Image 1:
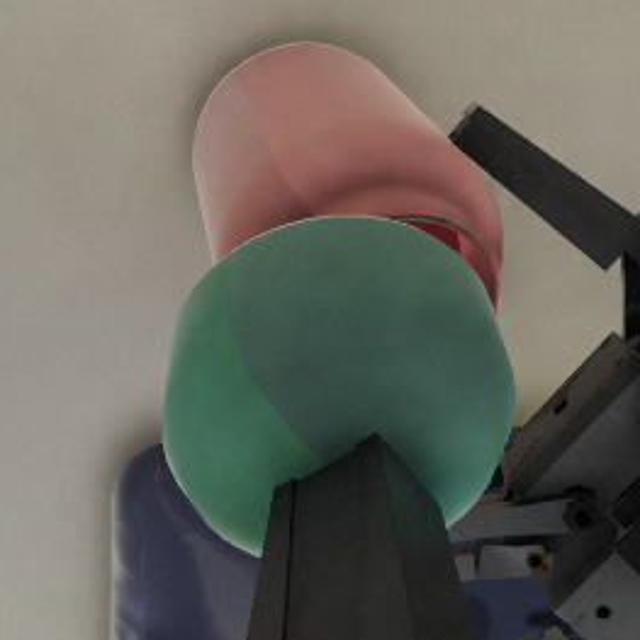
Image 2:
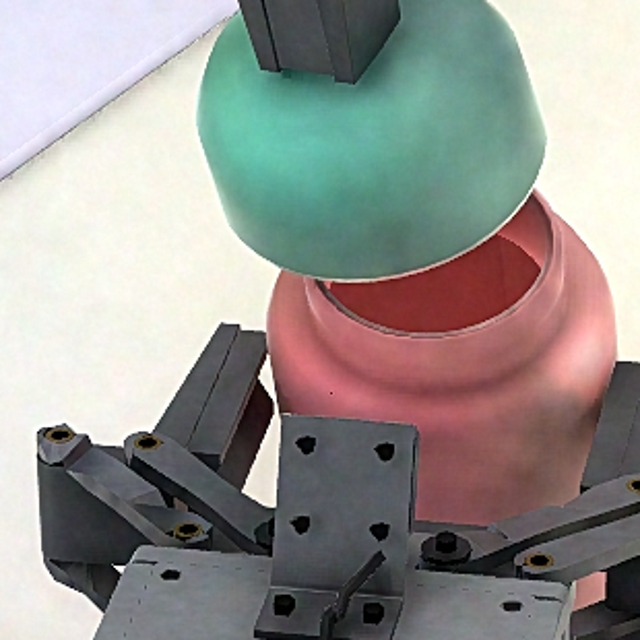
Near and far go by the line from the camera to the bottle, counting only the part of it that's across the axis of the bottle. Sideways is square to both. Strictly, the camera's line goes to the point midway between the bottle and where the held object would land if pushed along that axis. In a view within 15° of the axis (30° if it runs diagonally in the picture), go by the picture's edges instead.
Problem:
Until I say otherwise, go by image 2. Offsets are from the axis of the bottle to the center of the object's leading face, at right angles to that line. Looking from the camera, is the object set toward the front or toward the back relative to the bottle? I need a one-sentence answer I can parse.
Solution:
It is set toward the back.

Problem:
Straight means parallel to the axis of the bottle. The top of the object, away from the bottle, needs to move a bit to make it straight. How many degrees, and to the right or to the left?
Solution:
8° to the right

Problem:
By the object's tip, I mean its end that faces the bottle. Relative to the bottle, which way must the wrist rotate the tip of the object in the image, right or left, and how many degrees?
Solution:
Left, 8 degrees

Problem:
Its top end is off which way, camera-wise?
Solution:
Away from the camera.

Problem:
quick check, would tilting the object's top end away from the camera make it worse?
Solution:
yes

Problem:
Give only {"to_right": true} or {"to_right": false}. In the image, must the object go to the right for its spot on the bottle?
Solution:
{"to_right": true}

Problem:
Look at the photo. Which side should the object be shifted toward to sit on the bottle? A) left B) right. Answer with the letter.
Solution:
B
